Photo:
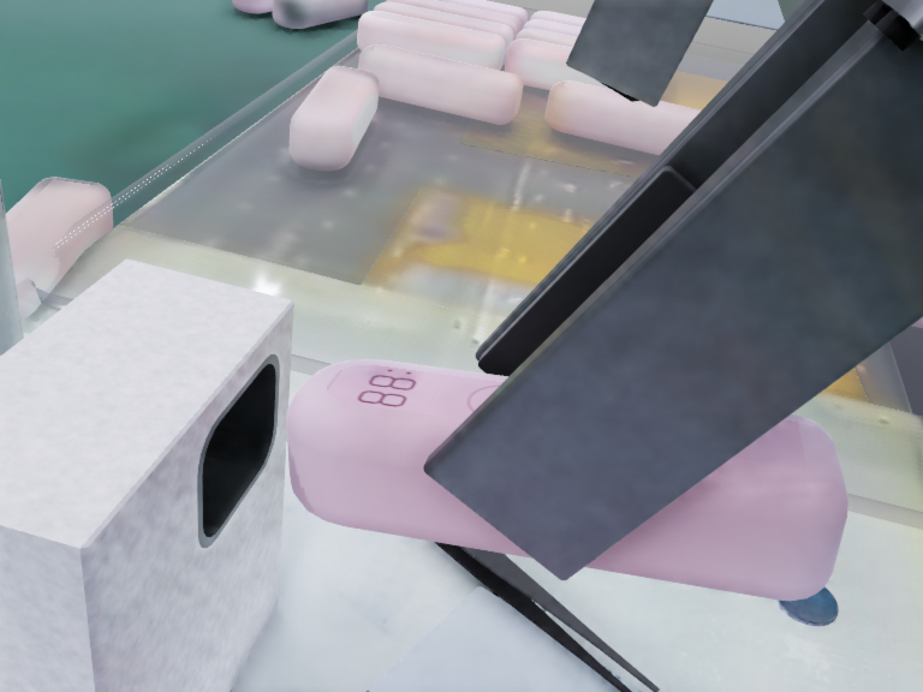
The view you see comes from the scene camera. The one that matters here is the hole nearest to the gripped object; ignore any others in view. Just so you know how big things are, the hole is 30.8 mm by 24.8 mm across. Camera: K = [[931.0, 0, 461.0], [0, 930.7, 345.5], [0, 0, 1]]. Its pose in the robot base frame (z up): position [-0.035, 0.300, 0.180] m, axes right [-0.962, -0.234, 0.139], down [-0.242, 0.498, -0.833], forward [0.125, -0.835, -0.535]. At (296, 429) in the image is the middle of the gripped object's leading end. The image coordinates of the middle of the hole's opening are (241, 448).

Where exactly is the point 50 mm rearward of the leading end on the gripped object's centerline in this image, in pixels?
(558, 469)
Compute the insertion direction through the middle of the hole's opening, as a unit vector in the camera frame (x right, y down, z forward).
[-0.96, -0.24, 0.13]
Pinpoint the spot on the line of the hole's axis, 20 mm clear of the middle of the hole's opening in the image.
(344, 476)
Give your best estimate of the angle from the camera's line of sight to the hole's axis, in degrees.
72°
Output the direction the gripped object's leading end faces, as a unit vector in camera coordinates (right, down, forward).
[-0.97, -0.12, 0.19]
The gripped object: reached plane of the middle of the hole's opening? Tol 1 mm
No
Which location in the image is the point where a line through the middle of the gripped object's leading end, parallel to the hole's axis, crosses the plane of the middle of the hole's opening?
(257, 419)
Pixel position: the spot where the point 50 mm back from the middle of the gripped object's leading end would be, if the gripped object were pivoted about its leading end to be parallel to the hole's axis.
(553, 499)
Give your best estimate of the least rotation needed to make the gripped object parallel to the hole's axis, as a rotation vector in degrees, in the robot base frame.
[0, -8, 0]
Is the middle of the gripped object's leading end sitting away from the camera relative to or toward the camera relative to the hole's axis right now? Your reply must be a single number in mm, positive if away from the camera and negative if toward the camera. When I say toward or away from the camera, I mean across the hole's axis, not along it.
4.2
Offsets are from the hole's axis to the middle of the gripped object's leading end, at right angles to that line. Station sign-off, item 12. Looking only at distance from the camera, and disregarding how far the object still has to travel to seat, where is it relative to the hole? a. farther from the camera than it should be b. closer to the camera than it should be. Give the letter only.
a
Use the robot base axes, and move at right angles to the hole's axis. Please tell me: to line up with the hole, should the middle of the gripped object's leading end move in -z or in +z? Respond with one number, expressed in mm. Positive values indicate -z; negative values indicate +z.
1.6
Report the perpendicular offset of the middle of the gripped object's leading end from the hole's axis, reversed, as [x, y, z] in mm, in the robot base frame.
[0.0, 7.0, -1.6]
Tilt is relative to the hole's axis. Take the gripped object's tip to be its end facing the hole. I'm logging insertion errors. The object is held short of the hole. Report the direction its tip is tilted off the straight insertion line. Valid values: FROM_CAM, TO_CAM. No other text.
FROM_CAM
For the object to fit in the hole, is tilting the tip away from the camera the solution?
No
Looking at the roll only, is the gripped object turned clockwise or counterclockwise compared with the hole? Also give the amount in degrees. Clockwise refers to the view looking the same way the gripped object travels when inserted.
Clockwise, 5°
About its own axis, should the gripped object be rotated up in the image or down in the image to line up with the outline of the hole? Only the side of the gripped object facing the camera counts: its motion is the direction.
Down
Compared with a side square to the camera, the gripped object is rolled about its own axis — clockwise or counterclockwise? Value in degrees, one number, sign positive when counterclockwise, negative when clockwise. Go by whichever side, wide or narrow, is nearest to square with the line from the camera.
33
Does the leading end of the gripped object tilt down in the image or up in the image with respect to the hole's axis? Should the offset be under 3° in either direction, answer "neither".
Down
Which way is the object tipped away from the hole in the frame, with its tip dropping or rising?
dropping
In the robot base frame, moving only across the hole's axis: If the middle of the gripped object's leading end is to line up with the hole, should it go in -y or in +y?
+y
